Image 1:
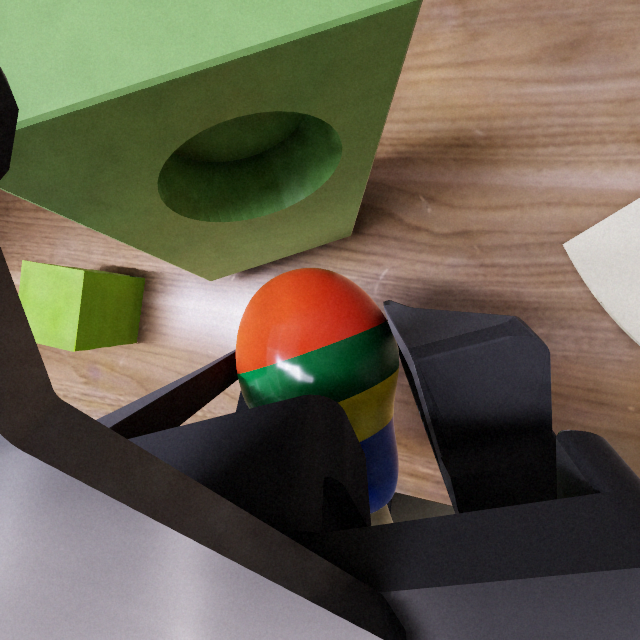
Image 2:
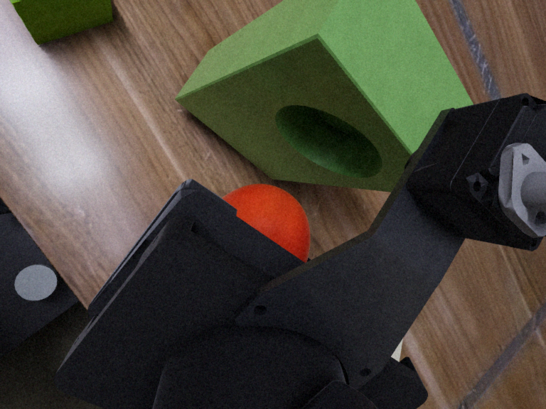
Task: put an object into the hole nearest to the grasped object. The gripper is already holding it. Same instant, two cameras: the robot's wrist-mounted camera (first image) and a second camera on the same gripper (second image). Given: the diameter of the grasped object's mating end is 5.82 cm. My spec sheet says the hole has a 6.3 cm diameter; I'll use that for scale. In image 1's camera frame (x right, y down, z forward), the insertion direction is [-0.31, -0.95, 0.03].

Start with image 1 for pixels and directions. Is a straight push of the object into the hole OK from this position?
No. Shift the object 13 mm to the near side. Then push it straight in.
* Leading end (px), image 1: [288, 273]
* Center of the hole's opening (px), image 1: [255, 180]
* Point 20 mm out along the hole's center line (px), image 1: [273, 234]
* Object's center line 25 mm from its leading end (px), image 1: [309, 334]
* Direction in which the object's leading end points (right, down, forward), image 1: [-0.33, -0.95, 0.02]
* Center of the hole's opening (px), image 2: [326, 144]
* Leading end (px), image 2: [283, 191]
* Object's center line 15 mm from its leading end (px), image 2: [270, 215]
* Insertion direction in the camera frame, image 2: [0.50, -0.85, 0.20]
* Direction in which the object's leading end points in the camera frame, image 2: [0.49, -0.85, 0.18]
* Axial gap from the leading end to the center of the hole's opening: 32 mm
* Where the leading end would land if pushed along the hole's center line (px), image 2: [310, 145]
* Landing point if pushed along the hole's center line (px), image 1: [263, 196]
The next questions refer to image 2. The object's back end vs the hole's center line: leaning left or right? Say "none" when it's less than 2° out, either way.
none
